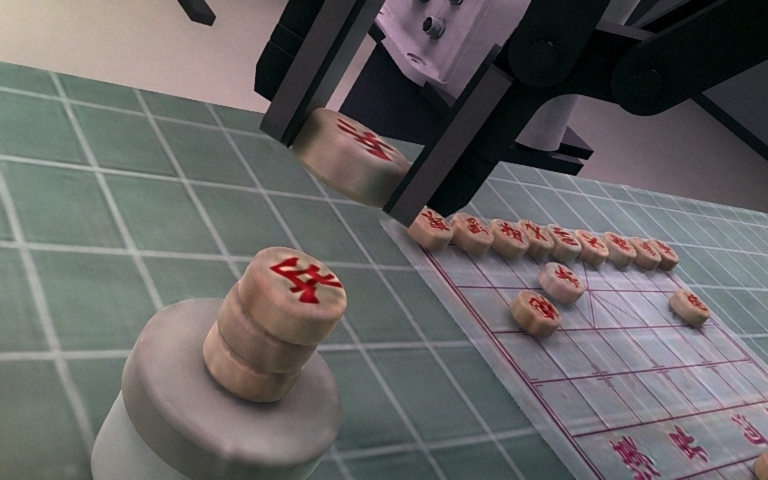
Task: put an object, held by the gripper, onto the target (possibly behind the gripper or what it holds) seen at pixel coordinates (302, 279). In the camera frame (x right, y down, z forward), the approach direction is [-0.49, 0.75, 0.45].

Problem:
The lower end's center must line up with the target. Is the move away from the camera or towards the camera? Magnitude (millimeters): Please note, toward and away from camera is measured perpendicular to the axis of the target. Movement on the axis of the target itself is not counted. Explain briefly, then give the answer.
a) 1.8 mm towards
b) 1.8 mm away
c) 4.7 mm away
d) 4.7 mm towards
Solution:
Lower end at [339, 176], target at [302, 279]
Gap along the axis ≈ 30.0 mm
Pushed straight on, it lands at [278, 277]
Its miss has a component of 10.9 px towards the camera
Scale that way ≈ 2.31 px/mm
Offset = 10.9 / 2.31 = 4.7 mm
=> c
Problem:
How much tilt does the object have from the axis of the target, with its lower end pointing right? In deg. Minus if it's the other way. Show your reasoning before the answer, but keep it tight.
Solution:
Lower end at [339, 176]
10 mm back along its center line: [364, 137]
If it were straight, that would be at [362, 139]
The difference has a component of 0.9 px right
At about 4.78 px/mm, that's 0.9 / 4.78 = 0.2 mm
Its upper end leans asin(0.2 / 10) = 1° that way, so its lower end points left
=> -1
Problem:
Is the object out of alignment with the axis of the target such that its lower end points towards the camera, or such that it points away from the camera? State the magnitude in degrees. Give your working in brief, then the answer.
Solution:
If it were straight, the object would be seen about 65° from end-on
It's seen about 75° from end-on
Its upper end leans 75 - 65 = 10° away from the camera, so its lower end points towards the camera
=> Towards, 10 deg
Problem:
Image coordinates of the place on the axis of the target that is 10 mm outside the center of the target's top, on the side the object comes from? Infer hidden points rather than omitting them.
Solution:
[322, 248]
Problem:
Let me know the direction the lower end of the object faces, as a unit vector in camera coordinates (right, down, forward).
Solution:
[-0.53, 0.79, 0.30]
